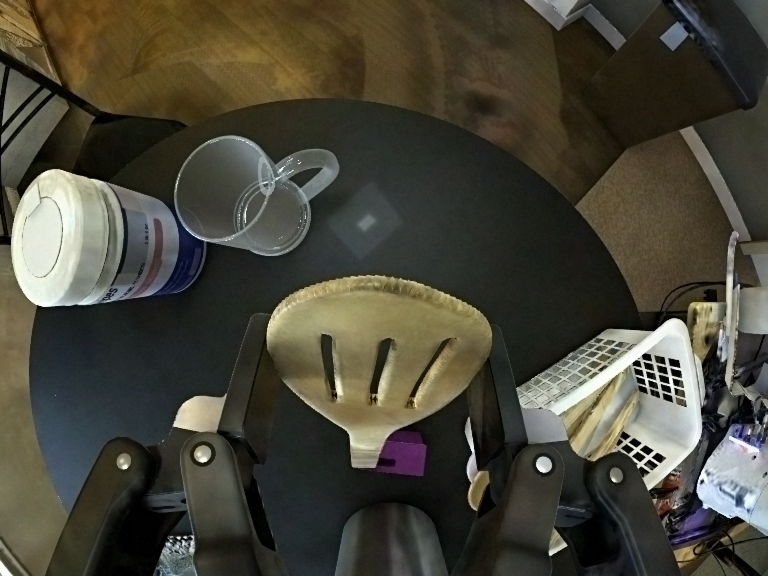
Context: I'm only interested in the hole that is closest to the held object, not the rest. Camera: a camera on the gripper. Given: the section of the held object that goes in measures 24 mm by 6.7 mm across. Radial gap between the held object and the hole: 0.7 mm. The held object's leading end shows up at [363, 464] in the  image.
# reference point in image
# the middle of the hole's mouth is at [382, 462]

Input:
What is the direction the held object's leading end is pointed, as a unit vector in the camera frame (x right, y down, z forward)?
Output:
[-0.08, 0.57, 0.82]
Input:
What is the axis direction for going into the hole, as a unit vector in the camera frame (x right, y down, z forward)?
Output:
[0.03, 0.41, 0.91]
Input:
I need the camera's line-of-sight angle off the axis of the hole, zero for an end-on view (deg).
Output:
5°
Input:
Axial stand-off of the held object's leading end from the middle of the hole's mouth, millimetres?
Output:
Can't tell exactly when looking along the axis: roughly 0 to 20 mm. A look from the side would help.
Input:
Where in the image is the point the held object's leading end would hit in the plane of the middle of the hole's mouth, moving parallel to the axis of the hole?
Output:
[364, 464]
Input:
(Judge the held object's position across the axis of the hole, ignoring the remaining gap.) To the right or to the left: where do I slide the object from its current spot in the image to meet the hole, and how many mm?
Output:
To the right, 18.0 mm
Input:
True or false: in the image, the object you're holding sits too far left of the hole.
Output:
True
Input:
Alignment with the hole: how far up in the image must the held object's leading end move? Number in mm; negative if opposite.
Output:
+2.5
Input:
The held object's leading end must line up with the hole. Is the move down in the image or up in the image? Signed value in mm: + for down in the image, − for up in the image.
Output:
-2.5
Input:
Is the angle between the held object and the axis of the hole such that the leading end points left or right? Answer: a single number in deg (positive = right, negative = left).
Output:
-6
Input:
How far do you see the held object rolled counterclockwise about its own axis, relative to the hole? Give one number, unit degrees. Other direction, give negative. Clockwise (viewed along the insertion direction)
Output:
+7
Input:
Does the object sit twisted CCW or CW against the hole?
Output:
It sits twisted 7° CCW.
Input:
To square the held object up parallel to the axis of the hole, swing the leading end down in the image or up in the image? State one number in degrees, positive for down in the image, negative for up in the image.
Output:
-11
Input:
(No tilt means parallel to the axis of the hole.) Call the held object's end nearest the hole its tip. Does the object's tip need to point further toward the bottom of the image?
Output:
No
